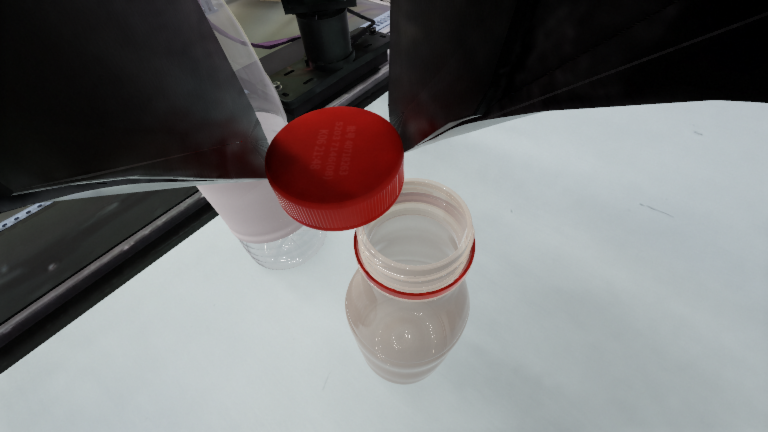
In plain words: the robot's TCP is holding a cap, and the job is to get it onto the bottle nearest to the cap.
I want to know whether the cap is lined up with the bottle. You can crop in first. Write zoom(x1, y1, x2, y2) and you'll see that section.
zoom(180, 0, 580, 400)
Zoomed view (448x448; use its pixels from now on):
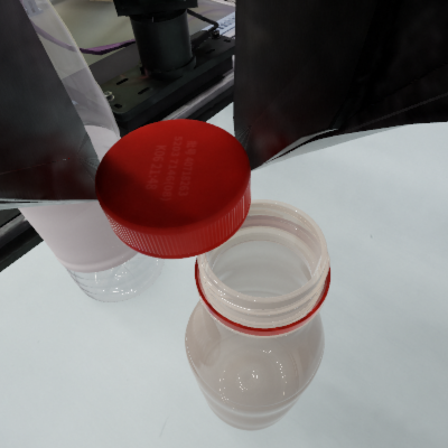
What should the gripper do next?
Swing the cap's top 3° further from the camera, pivoting on its lower end. Shift the cap 21.6 mm to the right and 14.7 mm nearer to the camera. Then guide it straight on.
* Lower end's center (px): (179, 197)
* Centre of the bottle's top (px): (263, 244)
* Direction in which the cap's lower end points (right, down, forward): [0.04, 0.54, 0.84]
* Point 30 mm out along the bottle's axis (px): (269, 156)
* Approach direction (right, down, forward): [0.05, 0.59, 0.81]
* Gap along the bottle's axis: 6.2 mm
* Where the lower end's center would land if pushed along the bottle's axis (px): (183, 212)
